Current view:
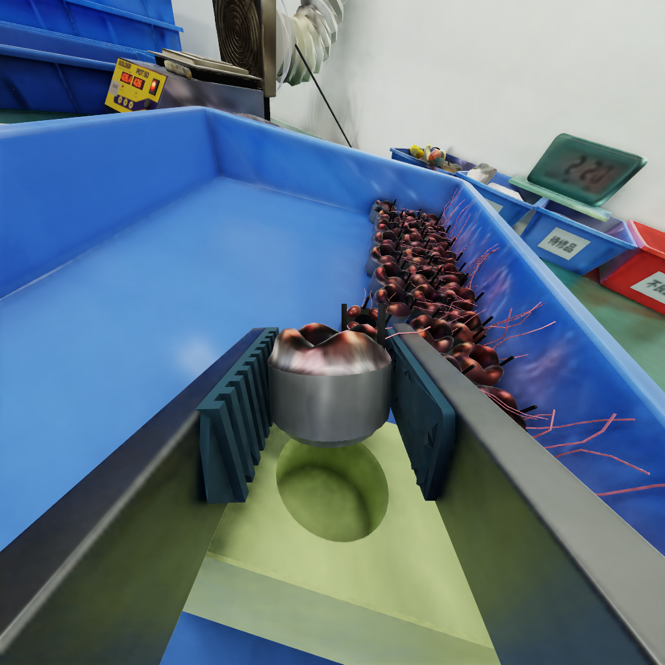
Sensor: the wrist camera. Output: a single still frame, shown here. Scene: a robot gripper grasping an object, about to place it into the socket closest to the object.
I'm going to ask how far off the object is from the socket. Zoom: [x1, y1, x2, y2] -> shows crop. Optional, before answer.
[90, 230, 450, 590]
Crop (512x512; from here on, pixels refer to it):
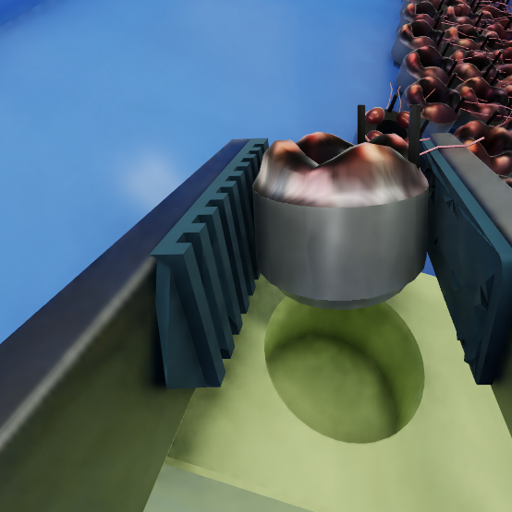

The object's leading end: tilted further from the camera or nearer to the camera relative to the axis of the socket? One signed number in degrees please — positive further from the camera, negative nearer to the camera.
-6

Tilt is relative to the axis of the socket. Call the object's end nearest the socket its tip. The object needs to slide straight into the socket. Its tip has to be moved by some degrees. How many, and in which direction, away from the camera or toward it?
6 degrees, away from the camera.

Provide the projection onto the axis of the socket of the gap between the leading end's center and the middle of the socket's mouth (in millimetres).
19.3

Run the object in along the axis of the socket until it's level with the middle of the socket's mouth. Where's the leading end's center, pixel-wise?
[321, 328]

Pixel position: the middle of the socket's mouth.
[346, 342]

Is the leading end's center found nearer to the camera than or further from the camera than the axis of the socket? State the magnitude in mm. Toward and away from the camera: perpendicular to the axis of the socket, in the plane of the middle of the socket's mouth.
0.8 mm further

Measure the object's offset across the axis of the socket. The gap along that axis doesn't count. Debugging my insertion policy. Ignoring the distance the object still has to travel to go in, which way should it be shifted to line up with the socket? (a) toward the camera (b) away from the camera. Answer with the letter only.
a

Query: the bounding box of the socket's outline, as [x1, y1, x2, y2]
[264, 281, 424, 443]

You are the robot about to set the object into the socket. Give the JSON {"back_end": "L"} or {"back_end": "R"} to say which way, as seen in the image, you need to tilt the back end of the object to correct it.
{"back_end": "R"}

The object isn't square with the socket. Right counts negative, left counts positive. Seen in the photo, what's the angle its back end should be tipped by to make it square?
-17°

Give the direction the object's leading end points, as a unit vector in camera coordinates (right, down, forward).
[0.01, 0.99, 0.14]

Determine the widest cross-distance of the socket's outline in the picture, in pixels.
176

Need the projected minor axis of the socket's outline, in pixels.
144

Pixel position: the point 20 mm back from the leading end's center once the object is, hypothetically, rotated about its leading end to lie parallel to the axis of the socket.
[366, 183]

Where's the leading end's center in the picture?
[341, 263]
